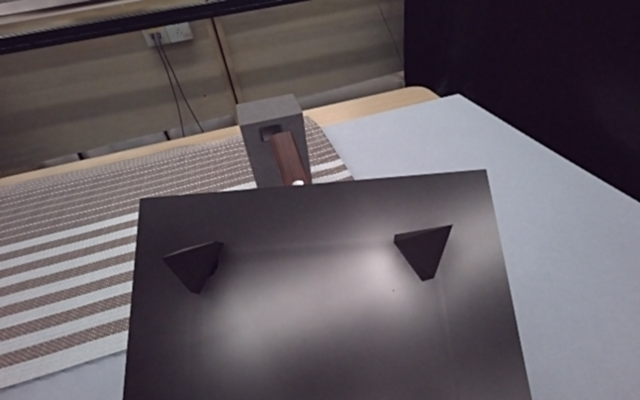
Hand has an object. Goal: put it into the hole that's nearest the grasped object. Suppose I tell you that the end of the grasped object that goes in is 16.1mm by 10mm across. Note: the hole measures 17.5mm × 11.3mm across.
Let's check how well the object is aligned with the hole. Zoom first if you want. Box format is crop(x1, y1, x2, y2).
crop(230, 70, 340, 180)
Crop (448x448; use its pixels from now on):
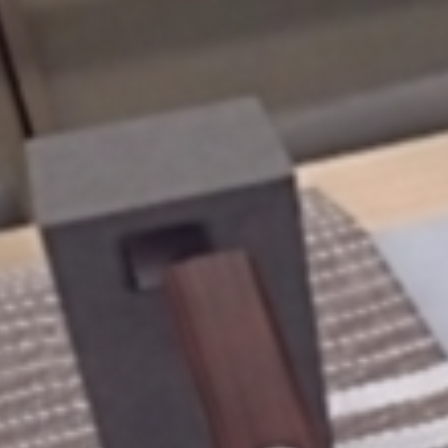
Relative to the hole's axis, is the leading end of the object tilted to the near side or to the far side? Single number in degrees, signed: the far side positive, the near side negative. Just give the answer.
-1
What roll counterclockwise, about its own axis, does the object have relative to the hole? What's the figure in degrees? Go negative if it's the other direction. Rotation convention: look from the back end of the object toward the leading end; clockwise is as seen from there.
1
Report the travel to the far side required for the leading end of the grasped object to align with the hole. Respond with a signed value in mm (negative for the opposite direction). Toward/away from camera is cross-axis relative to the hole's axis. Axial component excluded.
8.3
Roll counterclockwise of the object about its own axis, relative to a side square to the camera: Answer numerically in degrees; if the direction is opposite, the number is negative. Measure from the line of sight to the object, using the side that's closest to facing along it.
-6
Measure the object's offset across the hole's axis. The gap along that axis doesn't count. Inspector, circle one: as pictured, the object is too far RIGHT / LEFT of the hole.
Right
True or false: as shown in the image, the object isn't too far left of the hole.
True
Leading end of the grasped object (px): (210, 278)
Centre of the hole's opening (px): (169, 255)
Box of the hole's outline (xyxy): [120, 223, 216, 288]
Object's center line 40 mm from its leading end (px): (253, 407)
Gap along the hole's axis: 28.3 mm
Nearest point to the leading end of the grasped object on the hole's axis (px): (192, 329)
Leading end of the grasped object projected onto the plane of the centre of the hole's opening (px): (184, 207)
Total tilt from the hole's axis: 1°
